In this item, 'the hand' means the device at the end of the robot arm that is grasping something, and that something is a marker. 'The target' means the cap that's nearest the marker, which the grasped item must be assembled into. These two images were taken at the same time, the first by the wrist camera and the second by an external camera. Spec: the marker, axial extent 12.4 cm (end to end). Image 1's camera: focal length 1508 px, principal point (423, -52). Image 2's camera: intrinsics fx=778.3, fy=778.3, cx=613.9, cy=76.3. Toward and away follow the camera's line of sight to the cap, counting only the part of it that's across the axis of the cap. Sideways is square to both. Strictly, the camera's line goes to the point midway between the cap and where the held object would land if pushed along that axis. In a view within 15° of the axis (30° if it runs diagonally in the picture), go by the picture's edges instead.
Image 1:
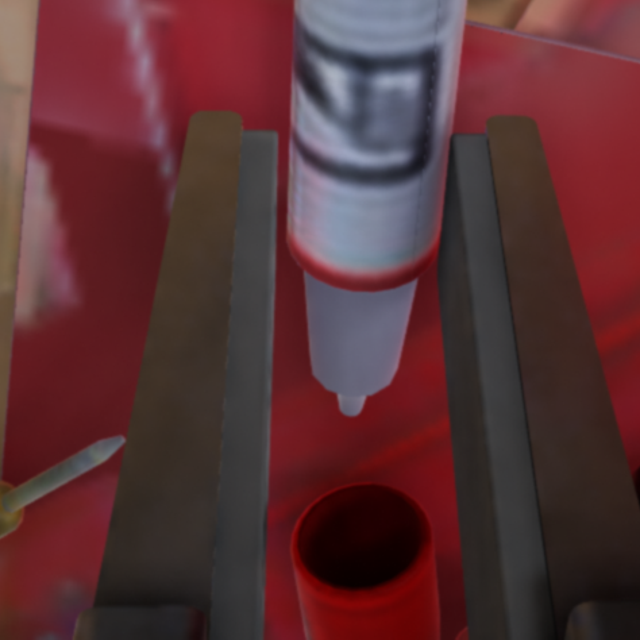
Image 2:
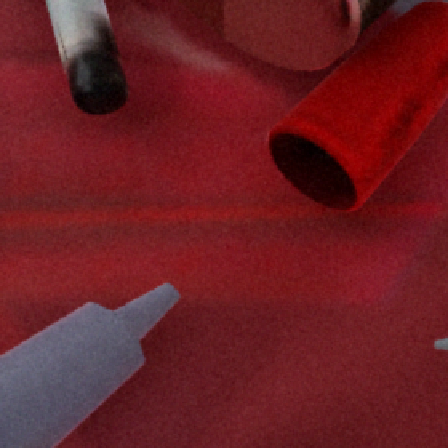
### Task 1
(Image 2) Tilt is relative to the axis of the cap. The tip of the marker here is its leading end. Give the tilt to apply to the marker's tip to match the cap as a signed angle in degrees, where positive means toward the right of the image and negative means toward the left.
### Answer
-9.4°
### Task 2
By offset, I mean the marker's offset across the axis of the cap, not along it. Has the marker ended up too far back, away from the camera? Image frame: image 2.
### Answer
No
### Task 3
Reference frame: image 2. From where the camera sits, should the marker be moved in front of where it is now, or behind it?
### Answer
behind
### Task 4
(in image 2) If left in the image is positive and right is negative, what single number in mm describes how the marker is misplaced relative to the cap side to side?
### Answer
+2.1 mm
